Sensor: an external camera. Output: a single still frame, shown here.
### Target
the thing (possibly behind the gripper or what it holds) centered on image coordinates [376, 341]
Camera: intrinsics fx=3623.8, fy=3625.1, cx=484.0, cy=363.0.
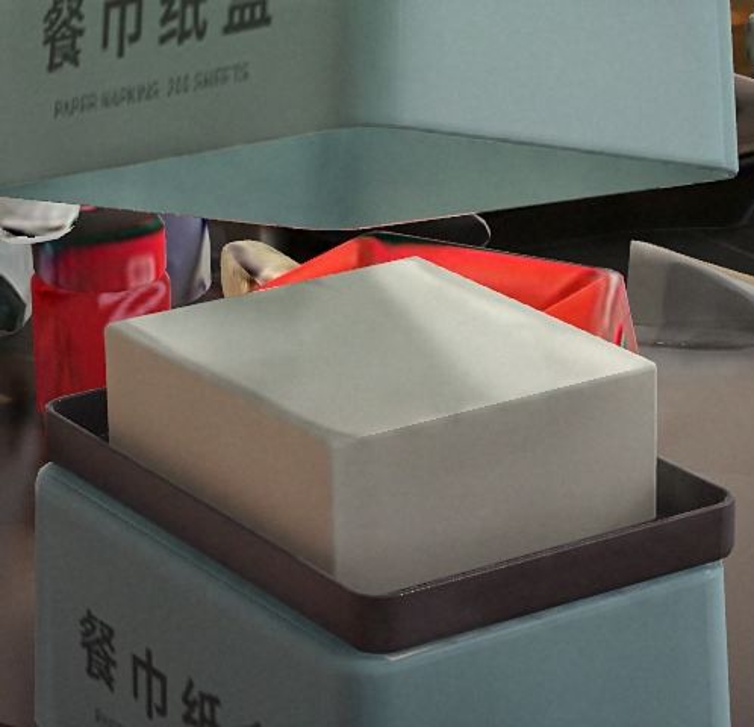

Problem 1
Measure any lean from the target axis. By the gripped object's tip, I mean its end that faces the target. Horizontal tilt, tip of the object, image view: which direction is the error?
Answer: Left
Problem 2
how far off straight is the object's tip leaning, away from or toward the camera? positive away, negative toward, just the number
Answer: -24°
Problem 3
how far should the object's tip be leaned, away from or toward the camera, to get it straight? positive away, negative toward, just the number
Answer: +24°
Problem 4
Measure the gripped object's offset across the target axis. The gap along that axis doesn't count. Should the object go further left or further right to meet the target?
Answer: right
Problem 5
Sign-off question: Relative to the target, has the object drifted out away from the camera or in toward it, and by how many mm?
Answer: In toward the camera, 3.9 mm
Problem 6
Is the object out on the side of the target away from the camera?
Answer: No
